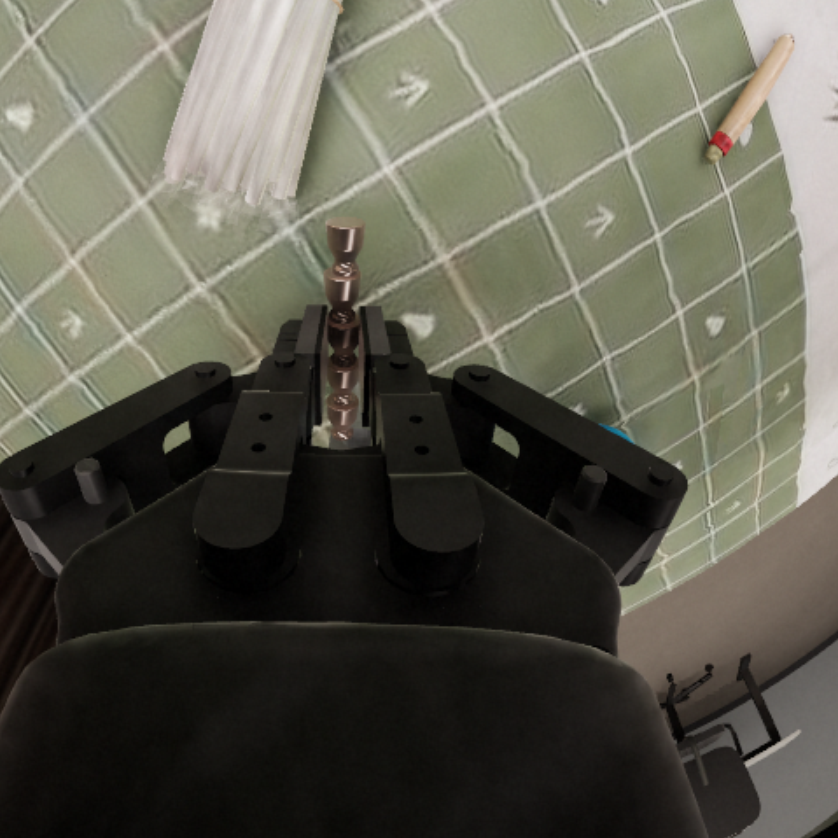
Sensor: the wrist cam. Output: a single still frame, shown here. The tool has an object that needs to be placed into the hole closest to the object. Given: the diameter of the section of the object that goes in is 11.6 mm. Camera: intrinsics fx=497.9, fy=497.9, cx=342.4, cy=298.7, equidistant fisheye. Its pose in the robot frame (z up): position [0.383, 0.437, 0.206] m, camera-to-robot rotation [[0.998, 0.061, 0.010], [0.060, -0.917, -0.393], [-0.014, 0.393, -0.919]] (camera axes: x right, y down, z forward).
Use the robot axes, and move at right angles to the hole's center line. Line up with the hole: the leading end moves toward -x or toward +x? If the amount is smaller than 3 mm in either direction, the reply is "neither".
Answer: +x
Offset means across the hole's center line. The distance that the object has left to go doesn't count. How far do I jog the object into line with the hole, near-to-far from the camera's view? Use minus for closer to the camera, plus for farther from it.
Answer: +2 mm
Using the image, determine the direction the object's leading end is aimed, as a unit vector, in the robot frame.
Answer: [0.05, -1.00, -0.04]
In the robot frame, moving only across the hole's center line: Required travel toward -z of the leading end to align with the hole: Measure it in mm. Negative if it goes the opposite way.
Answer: 2
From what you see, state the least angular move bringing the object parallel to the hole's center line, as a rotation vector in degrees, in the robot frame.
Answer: [-2, 0, 5]
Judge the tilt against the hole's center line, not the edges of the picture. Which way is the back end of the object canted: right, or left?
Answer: It's canted right.
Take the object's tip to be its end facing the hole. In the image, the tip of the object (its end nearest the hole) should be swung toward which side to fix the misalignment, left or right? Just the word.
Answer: right
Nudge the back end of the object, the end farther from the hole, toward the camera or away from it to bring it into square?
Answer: Away from it
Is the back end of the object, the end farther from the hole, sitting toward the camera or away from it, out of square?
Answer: Toward the camera
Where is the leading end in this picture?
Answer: (342, 434)
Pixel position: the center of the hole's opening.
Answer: (358, 438)
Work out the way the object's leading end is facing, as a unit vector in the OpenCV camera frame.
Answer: [-0.01, 0.90, 0.43]
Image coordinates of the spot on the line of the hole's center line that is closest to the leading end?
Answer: (357, 430)
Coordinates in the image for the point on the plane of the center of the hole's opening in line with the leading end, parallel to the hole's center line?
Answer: (342, 442)
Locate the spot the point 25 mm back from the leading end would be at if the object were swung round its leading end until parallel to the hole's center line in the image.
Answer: (336, 377)
